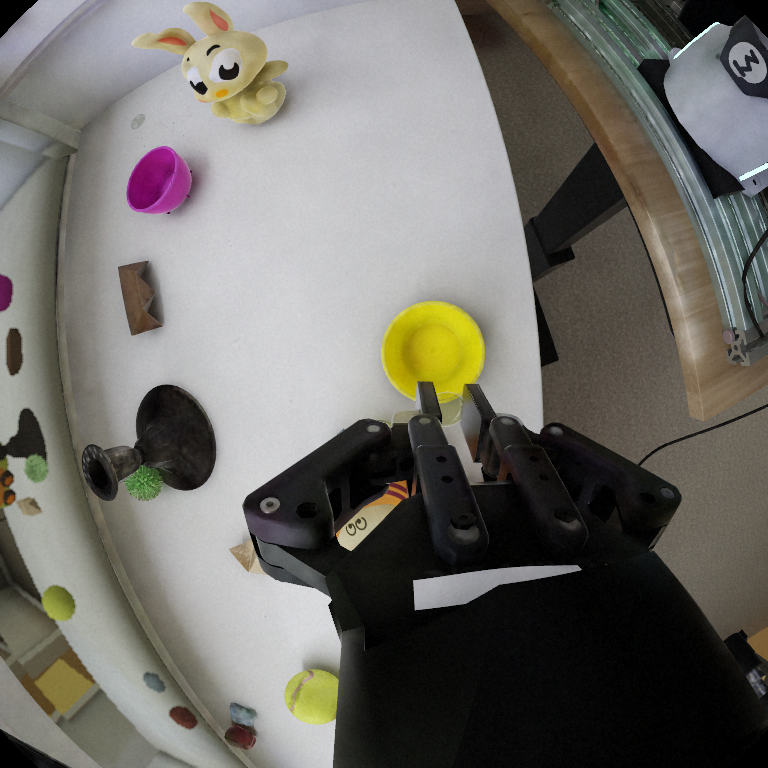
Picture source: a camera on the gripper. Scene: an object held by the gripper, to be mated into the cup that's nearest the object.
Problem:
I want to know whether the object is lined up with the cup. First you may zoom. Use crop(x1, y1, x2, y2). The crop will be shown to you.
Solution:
crop(270, 240, 610, 580)
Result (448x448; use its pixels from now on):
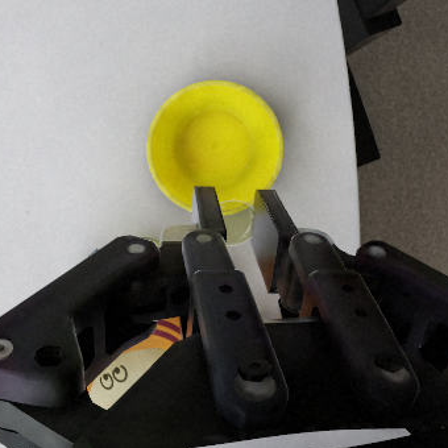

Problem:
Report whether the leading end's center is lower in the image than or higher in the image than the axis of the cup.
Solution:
Lower

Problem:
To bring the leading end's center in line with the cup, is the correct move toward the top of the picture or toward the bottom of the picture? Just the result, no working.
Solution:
Up

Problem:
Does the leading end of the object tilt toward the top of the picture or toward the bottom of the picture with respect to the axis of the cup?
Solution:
Up

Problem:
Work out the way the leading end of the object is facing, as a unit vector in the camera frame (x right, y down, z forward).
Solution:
[0.01, -0.53, 0.85]

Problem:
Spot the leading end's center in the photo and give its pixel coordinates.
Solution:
(230, 219)

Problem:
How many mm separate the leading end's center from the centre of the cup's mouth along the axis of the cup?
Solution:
Unclear when looking along the axis: roughly 18 to 39 mm. A look from the side would settle it.

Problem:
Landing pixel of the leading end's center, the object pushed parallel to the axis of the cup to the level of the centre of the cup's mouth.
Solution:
(228, 207)

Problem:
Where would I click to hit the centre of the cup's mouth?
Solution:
(215, 148)

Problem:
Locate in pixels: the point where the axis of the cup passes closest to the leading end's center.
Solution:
(215, 151)

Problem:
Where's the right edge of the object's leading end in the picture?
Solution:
(256, 218)

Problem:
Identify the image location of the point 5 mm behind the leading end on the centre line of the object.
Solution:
(232, 227)

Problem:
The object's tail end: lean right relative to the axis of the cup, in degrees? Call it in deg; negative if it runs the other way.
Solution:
6.1

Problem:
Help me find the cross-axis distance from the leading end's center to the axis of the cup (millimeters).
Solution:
26.0
